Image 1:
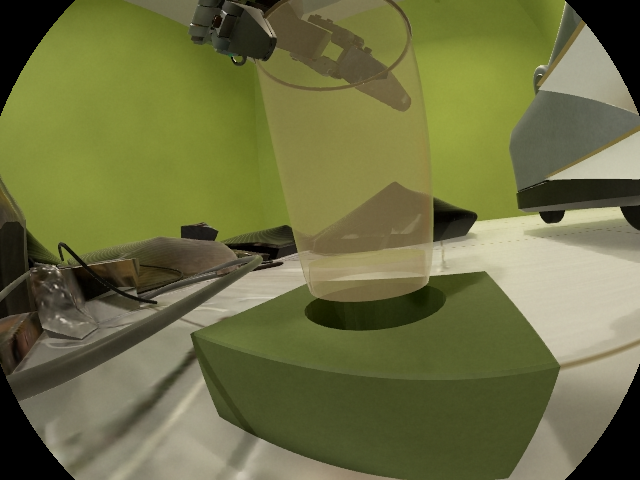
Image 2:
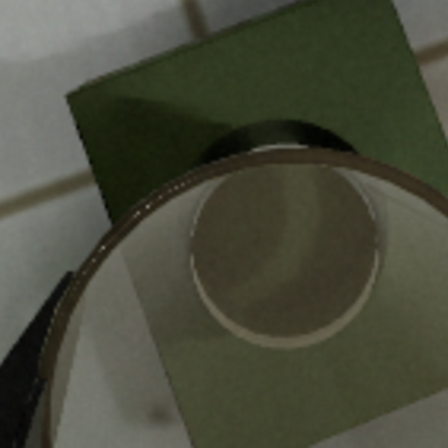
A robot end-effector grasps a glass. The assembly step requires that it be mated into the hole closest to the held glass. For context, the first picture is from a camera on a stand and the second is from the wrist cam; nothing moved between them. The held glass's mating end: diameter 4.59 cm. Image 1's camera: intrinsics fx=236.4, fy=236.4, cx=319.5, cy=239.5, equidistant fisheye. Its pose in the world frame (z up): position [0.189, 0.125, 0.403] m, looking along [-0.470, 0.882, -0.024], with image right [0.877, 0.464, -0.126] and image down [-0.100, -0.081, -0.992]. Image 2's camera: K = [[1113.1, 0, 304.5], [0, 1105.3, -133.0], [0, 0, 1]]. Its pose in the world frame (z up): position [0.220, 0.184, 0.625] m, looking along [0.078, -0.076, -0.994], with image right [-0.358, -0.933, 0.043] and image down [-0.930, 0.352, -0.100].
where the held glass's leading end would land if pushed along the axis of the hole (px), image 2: x=283, y=234
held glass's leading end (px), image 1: x=369, y=283

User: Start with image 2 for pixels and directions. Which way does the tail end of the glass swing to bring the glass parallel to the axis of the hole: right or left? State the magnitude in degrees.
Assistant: 1° right
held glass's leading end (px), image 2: x=284, y=241
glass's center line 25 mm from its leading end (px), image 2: x=286, y=272
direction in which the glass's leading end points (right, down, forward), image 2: [-0.03, 0.10, 0.99]
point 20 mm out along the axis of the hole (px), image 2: x=282, y=252
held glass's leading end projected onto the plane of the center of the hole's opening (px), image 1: x=370, y=301
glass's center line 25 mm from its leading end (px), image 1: x=361, y=207
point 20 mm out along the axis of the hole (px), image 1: x=368, y=241

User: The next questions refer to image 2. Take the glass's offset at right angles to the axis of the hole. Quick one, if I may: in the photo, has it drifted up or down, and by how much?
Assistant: Down, 1 mm

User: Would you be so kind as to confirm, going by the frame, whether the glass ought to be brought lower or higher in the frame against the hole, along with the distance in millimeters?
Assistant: Higher, 1 mm
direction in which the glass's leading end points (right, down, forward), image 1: [0.12, 0.99, 0.02]
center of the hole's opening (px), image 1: x=374, y=300
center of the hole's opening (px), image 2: x=279, y=229

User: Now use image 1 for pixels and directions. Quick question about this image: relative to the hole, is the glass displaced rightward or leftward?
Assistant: It's displaced leftward.

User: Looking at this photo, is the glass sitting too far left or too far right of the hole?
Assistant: It's sitting too far left.
